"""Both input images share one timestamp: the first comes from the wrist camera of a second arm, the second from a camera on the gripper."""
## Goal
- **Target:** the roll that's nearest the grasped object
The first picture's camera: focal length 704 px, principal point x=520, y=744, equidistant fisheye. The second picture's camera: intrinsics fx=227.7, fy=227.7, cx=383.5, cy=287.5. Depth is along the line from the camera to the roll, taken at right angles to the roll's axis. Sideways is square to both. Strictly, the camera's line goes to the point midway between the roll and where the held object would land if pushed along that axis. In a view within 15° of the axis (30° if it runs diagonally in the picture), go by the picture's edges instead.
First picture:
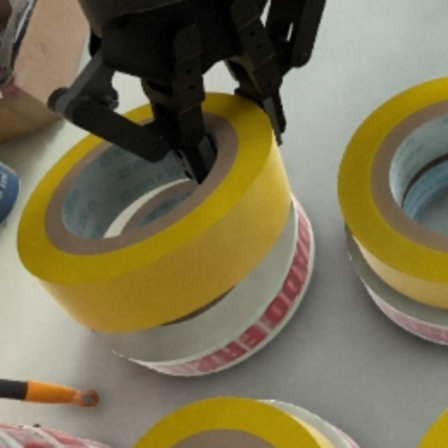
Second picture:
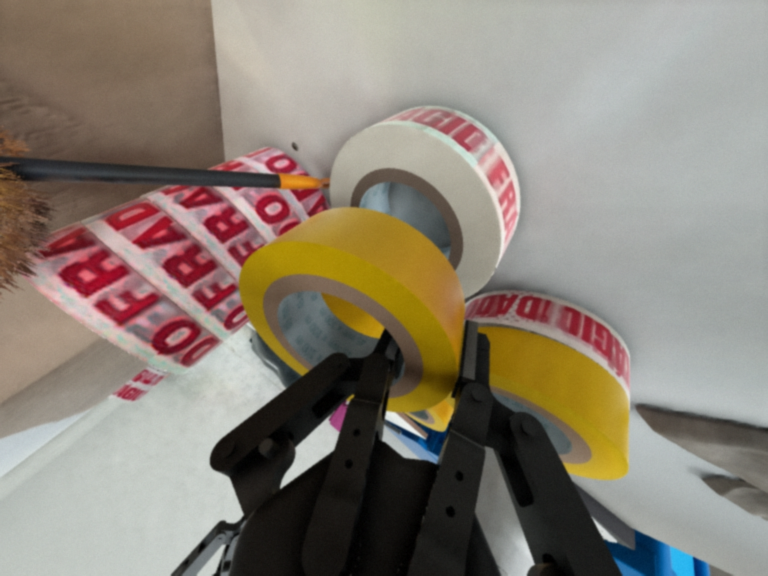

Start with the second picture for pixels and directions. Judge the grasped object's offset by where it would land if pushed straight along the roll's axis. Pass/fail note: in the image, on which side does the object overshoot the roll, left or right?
Right
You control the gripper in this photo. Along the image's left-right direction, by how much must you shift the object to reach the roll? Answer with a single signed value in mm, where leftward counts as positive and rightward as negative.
+14 mm
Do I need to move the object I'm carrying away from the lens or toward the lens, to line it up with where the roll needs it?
I need to move it toward the lens.
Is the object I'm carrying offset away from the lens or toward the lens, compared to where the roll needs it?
It's offset away from the lens.
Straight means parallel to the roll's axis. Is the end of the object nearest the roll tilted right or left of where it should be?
left
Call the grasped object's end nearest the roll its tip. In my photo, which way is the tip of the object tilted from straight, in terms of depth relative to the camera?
Away from the camera
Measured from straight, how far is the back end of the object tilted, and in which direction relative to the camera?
17.0°, toward the camera
